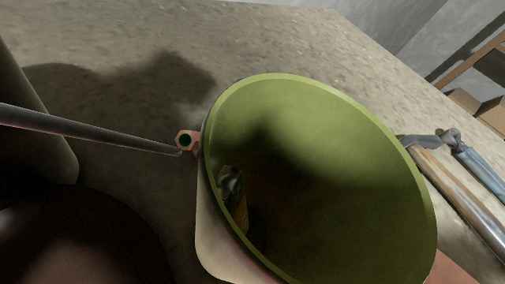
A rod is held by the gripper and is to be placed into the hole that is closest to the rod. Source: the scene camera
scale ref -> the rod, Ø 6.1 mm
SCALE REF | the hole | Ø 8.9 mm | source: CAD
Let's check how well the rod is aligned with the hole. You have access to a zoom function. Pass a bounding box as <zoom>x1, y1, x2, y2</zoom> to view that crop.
<zoom>110, 100, 210, 200</zoom>
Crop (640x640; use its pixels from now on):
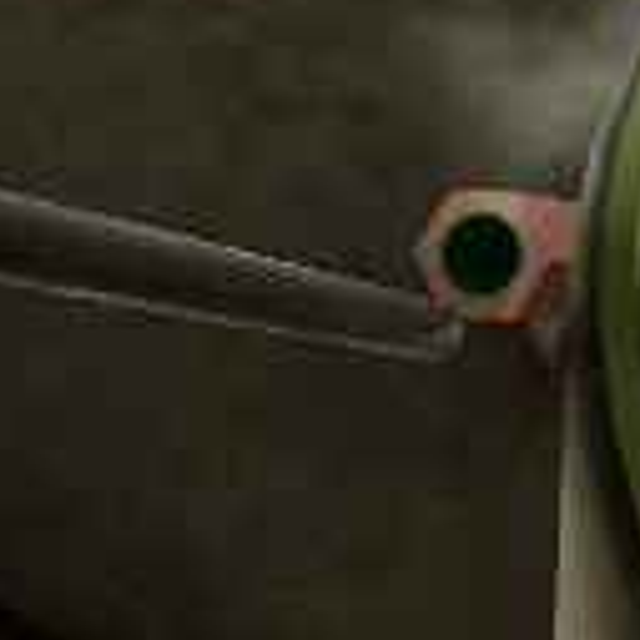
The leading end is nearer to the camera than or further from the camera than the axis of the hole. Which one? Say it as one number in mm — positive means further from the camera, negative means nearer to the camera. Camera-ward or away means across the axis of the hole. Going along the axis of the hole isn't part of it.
3.4
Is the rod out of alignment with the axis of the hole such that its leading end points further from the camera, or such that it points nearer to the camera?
nearer
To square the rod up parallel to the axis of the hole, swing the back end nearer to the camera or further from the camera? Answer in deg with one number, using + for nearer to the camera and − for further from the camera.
7
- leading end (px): [443, 332]
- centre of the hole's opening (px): [481, 254]
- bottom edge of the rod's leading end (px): [440, 361]
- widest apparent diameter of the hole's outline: 81 px
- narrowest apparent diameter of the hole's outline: 76 px
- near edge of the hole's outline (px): [520, 254]
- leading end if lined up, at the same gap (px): [473, 254]
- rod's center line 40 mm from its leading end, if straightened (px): [184, 347]
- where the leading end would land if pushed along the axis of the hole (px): [451, 332]
